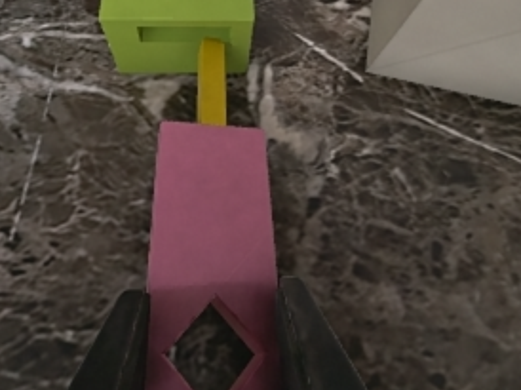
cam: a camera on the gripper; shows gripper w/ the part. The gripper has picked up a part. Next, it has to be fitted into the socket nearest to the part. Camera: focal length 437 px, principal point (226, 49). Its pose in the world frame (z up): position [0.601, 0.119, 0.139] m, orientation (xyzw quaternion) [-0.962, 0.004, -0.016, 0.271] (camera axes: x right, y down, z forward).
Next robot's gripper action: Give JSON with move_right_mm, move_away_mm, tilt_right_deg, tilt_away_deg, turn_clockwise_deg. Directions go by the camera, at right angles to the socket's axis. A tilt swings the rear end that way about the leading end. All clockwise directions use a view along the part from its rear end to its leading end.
{"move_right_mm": -8.1, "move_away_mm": -2.3, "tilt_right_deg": 0, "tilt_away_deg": 6, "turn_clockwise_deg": -11}
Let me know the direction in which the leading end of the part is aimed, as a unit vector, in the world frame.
[0.00, 0.99, -0.10]
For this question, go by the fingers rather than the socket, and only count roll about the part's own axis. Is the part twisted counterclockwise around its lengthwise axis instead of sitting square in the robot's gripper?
No
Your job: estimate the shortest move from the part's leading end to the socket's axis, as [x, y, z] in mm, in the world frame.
[-8.0, 0.0, 2.6]
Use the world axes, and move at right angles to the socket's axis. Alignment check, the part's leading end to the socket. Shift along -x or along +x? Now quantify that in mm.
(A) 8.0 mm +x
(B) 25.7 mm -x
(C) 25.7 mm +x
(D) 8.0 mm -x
D
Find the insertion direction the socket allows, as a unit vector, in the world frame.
[0.00, 1.00, 0.00]
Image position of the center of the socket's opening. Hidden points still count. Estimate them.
(185, 34)
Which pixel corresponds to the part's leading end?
(211, 41)
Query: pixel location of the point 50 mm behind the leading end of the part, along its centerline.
(211, 201)
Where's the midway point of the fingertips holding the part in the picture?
(210, 308)
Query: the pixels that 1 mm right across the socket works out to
3.2
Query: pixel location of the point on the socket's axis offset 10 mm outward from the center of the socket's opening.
(184, 62)
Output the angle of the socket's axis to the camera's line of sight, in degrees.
57 degrees
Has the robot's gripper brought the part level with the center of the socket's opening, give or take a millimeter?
Yes
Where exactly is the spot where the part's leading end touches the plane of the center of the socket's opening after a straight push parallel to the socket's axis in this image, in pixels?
(211, 39)
